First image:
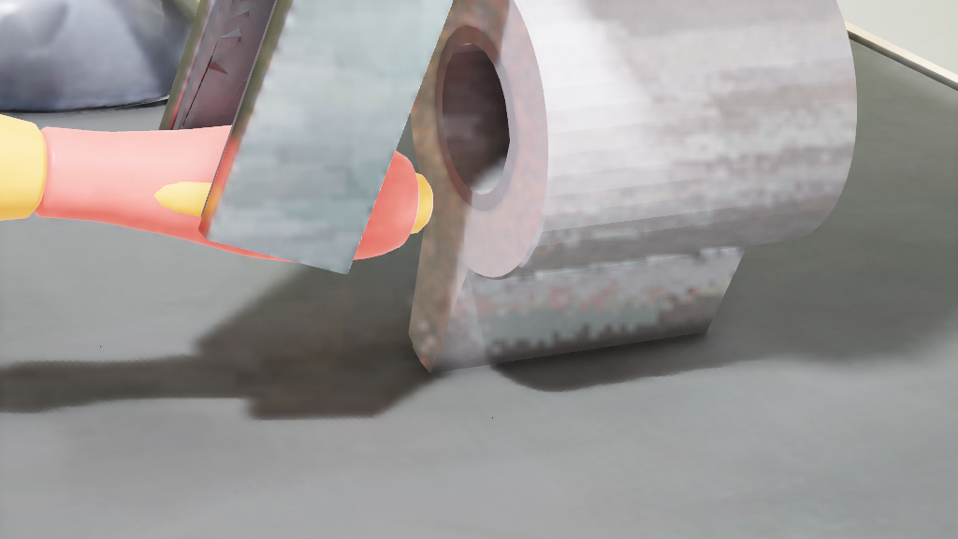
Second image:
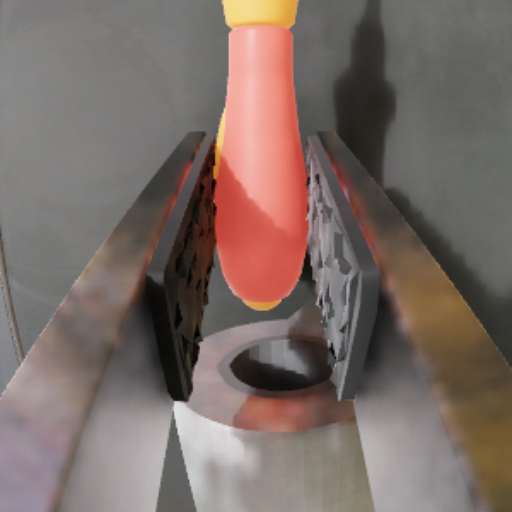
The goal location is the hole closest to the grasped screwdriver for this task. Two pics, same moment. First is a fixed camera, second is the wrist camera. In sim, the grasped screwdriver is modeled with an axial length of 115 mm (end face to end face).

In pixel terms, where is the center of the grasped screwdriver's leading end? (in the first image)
[428, 204]
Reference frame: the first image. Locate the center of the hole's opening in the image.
[475, 119]
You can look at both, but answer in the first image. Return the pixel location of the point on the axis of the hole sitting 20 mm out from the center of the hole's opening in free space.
[358, 132]
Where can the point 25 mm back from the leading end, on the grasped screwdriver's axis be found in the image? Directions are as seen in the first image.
[278, 191]
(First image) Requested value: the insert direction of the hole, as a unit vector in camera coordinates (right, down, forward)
[0.90, -0.12, 0.42]
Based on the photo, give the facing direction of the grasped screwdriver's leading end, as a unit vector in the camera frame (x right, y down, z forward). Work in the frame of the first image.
[0.90, 0.07, 0.42]
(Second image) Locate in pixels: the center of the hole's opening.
[284, 362]
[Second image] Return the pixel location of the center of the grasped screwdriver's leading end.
[262, 305]
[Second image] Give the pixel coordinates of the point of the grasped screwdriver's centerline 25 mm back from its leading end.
[261, 206]
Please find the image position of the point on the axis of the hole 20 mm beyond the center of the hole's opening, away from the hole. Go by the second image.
[279, 277]
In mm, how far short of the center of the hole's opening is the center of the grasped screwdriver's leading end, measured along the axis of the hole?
10 mm
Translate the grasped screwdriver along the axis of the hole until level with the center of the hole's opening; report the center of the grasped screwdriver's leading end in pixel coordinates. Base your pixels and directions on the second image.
[265, 341]
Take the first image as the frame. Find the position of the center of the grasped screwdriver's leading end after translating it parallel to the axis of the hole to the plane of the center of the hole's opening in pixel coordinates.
[484, 197]
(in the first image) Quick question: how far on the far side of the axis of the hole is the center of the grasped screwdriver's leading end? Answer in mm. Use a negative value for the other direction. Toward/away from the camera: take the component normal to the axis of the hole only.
0
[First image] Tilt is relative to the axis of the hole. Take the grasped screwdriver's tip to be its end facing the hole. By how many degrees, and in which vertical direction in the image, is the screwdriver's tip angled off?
11° down
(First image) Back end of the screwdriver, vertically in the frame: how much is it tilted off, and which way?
11°, up
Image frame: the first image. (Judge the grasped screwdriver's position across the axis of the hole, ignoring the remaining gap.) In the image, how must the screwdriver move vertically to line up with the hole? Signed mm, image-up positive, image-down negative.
+12 mm
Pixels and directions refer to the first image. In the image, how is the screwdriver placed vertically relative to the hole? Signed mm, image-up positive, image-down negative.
-12 mm
